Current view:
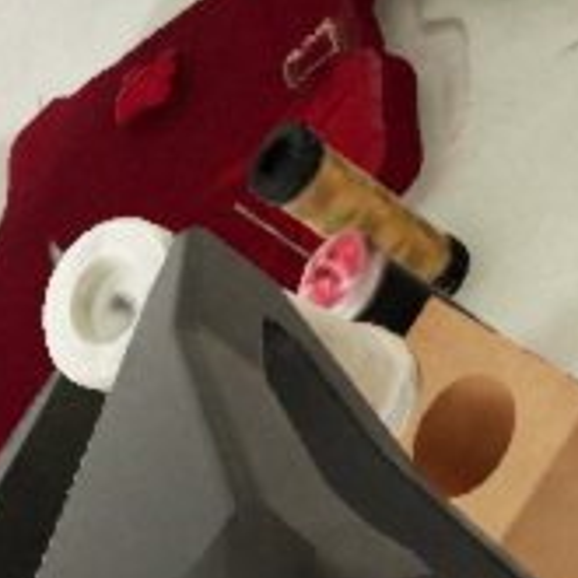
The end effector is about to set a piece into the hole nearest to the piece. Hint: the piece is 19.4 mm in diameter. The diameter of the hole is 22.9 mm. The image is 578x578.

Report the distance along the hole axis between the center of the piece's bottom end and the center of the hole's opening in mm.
23.3 mm

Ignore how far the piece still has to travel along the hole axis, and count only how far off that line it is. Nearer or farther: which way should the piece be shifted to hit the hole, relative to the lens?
Farther

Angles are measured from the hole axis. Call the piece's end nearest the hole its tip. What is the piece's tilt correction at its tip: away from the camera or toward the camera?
The tip needs 21° toward the camera.

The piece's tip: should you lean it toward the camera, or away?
toward

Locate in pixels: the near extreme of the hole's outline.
[503, 457]

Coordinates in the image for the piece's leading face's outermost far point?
[323, 367]

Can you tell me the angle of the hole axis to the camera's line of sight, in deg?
48°

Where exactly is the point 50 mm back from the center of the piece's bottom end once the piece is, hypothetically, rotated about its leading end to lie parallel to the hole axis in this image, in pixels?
[93, 233]

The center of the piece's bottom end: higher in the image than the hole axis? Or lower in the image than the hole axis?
Lower

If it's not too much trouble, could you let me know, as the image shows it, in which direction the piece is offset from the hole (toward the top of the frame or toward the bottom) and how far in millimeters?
Toward the bottom of the frame, 1.4 mm

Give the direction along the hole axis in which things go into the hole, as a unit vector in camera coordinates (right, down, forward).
[0.63, 0.42, 0.66]

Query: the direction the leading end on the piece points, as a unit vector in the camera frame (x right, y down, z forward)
[0.42, 0.21, 0.88]

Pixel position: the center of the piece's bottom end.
[369, 391]

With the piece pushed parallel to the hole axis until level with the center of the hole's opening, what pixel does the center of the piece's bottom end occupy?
[465, 445]

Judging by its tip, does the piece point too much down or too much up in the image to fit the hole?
up

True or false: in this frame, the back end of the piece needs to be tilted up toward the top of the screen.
True
